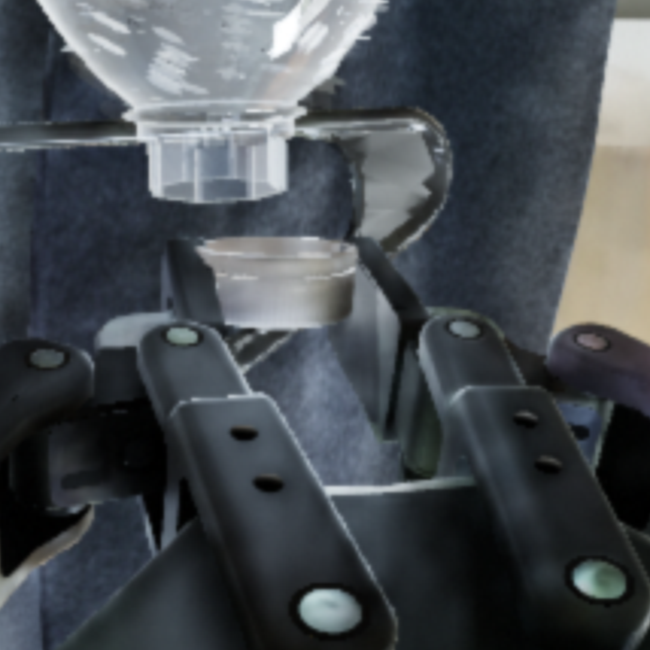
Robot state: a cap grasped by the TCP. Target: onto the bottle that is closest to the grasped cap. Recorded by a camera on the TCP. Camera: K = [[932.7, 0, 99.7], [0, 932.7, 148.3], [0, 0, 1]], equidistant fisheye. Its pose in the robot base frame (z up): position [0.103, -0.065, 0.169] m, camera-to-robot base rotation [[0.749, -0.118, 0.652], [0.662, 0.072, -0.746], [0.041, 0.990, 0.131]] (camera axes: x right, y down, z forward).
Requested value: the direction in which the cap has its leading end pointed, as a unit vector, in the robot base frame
[0.10, -0.05, -0.99]

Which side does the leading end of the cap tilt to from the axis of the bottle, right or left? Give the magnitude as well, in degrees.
1° right

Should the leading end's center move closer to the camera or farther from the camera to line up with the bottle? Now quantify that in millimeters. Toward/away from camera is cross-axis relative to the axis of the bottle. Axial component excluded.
Can't tell exactly from this view: probably between 12 mm closer and 0 mm. A closer look or another angle would help.

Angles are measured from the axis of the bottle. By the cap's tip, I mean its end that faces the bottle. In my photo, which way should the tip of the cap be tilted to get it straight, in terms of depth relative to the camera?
Toward the camera

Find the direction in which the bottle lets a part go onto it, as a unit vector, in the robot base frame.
[0.00, 0.00, -1.00]

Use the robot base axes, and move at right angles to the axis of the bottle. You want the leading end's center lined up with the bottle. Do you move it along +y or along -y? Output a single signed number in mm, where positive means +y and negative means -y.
-2
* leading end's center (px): (276, 246)
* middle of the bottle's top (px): (216, 189)
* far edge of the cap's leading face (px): (273, 236)
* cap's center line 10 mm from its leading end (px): (274, 302)
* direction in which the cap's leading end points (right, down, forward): [0.00, -1.00, -0.03]
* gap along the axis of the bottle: 12 mm
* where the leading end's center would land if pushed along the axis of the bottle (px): (275, 179)
